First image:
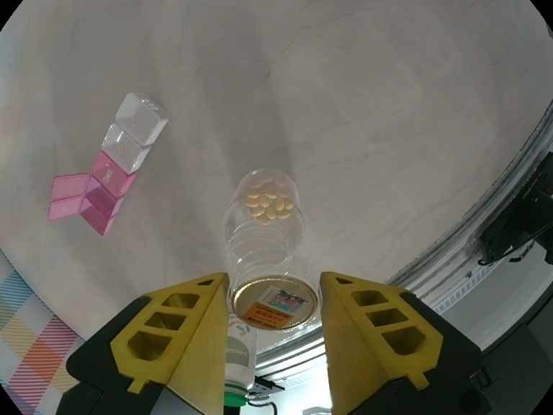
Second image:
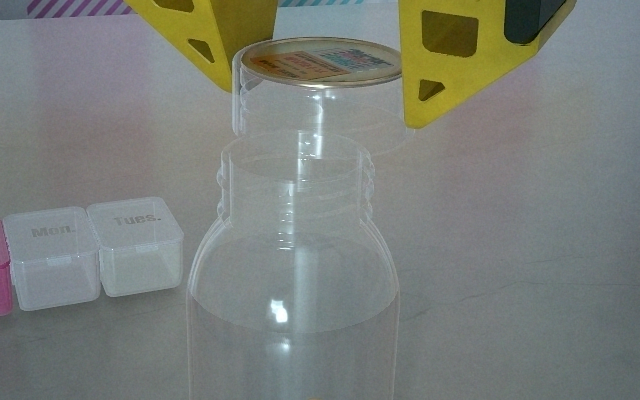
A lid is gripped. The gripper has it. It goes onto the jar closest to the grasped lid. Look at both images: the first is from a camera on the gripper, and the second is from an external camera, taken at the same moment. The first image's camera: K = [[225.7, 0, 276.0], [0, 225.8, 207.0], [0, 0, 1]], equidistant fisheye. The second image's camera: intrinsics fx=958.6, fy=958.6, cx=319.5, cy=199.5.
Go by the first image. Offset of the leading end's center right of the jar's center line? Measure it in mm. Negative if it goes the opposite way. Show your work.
Leading end at (274, 282), jar at (259, 266)
Gap along the axis ≈ 8.4 mm
Pushed straight on, it lands at (275, 270)
Its miss has a component of 16.2 px right
Scale that way ≈ 2.1 px/mm
Offset = 16.2 / 2.1 = 7.7 mm
=> 7.7
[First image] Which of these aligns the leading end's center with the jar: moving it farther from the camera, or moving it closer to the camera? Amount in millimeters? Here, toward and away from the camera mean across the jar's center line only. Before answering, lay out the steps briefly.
The first image: leading end at (274, 282), jar at (259, 266)
The second image: leading end at (323, 126), jar at (296, 153)
Let g be the gap along the axis, d the offset away from the first image's camera, and s the offset to the right in the first image
s ≈ 7.7 mm
In the first image it looks 6.5 mm out along the axis: 0.63 g + 0.77 d - 0.04 s = 6.5
In the second image it looks 5.9 mm out along the axis: 0.93 g - 0.31 d - 0.18 s = 5.9
Solving: g = 8.5 mm, d = 1.9 mm
=> Closer, 1.9 mm
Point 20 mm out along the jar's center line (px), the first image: (255, 296)
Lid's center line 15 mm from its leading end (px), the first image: (274, 307)
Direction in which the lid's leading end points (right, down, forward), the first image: [0.01, -0.41, 0.91]
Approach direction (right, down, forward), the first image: [0.01, -0.41, 0.91]
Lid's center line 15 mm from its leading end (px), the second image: (325, 58)
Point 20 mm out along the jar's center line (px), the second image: (297, 66)
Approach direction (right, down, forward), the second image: [-0.03, 0.91, 0.40]
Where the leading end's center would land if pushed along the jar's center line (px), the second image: (322, 163)
